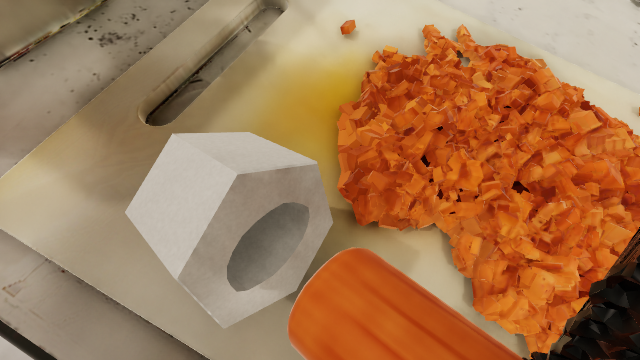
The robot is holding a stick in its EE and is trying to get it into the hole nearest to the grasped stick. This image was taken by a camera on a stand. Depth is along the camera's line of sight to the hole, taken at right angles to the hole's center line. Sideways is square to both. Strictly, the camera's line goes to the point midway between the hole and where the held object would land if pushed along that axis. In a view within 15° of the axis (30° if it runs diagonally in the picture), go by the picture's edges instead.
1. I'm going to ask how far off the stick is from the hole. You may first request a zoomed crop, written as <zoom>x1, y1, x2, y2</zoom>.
<zoom>200, 50, 510, 360</zoom>
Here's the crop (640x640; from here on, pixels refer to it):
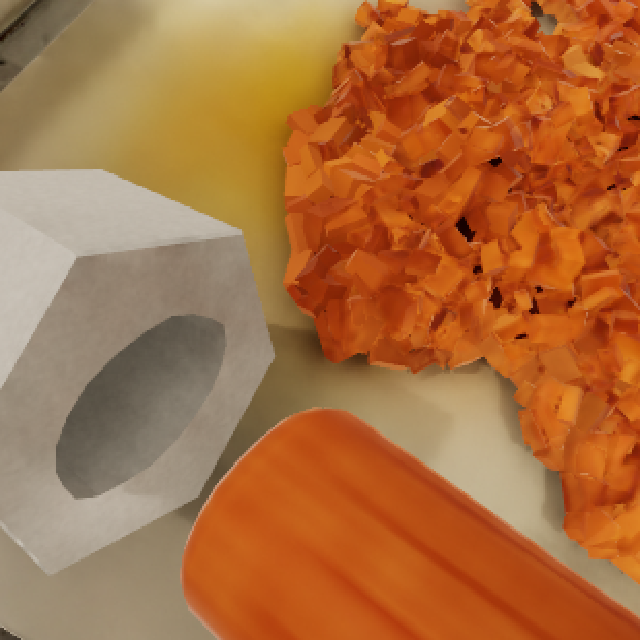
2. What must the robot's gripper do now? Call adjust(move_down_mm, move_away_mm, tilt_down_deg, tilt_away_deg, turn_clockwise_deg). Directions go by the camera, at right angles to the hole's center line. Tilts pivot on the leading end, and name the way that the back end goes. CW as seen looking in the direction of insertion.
adjust(-0.6, 0.5, -1, -1, 0)
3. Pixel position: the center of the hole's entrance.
[149, 400]
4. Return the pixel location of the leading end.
[250, 486]
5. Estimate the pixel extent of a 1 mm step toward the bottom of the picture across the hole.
7.6
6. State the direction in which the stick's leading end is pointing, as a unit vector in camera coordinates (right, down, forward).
[-0.70, -0.36, 0.61]
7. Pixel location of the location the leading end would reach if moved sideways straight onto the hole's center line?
[255, 483]
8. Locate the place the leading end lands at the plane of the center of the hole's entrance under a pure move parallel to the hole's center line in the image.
[144, 402]
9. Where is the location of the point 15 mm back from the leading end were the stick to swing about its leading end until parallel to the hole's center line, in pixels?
[356, 569]
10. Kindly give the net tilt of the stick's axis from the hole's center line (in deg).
1.3
